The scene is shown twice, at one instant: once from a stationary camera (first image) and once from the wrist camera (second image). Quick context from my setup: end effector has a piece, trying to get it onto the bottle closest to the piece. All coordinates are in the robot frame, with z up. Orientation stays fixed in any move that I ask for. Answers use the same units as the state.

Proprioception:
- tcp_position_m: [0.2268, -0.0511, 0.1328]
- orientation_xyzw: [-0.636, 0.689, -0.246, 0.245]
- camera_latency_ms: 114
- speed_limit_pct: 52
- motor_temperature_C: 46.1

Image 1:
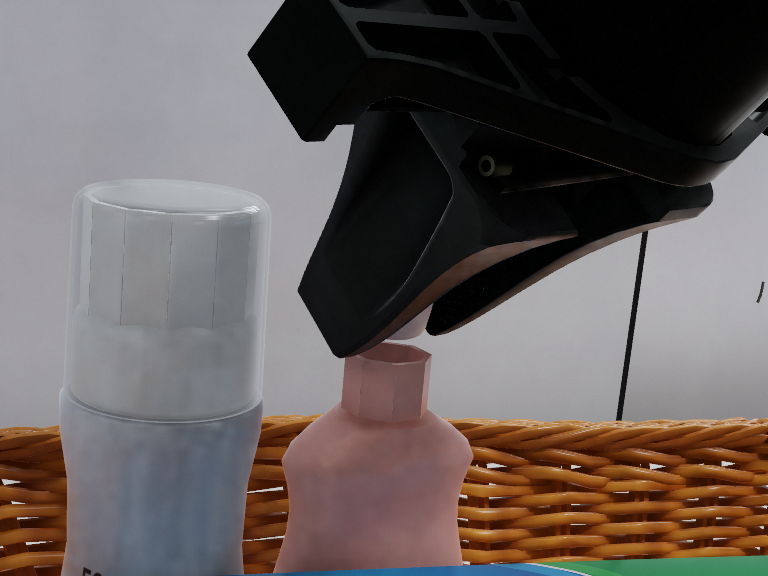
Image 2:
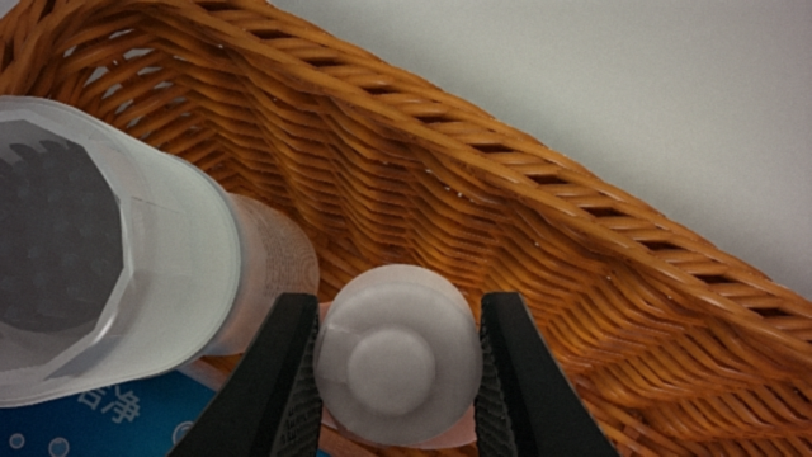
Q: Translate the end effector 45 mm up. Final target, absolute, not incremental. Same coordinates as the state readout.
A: [0.2268, -0.0511, 0.1778]
